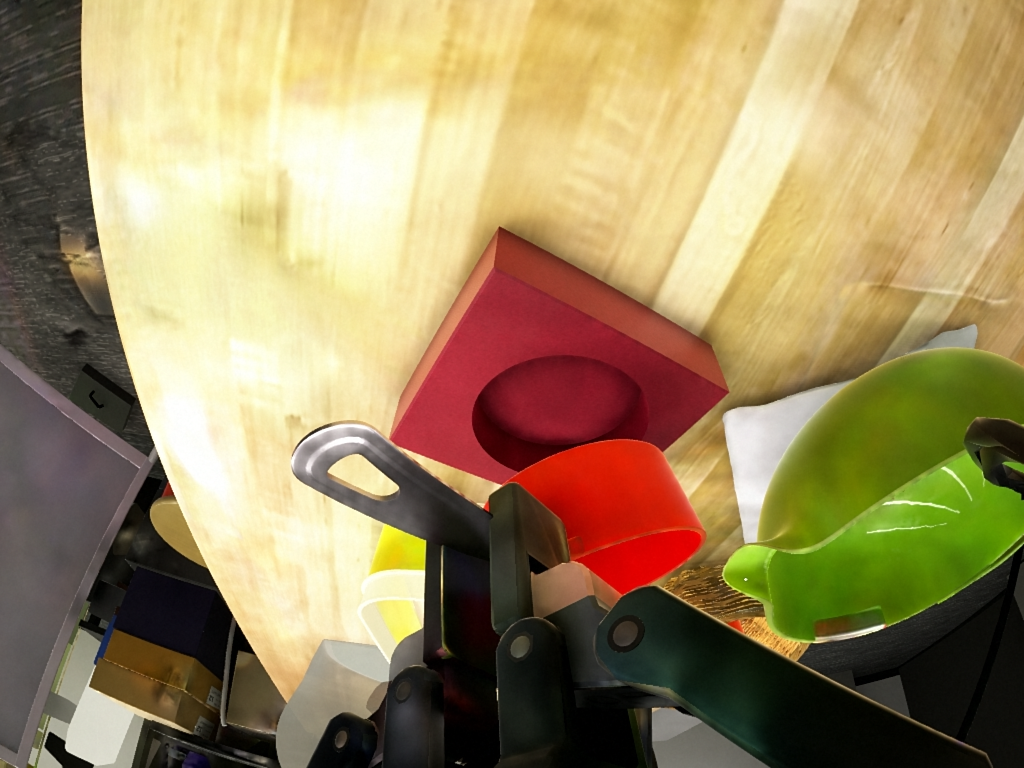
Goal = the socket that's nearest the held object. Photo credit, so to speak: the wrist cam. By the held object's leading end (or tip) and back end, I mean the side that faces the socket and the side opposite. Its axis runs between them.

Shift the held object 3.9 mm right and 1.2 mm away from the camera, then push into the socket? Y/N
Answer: No. That move goes the wrong way. Swing the held object's back end 16 degrees left and 10 degrees towards the camera, pivoting on its leading end. Move the held object 3.9 mm left and 1.2 mm away from the camera. Then guide it straight in.
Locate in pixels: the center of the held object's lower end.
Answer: (574, 494)
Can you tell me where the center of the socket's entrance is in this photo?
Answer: (560, 424)
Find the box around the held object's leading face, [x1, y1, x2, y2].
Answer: [479, 437, 663, 538]
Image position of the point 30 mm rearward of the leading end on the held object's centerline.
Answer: (601, 569)
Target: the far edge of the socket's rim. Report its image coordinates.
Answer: (563, 478)
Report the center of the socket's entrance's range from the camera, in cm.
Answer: 21.4 cm
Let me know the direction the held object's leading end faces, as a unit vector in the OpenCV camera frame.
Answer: [-0.26, -0.75, 0.61]
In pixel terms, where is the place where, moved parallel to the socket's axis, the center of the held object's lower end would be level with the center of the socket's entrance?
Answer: (570, 421)
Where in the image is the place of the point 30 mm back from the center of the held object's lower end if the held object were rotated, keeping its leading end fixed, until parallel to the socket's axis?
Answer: (577, 567)
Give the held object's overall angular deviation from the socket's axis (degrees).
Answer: 19 degrees
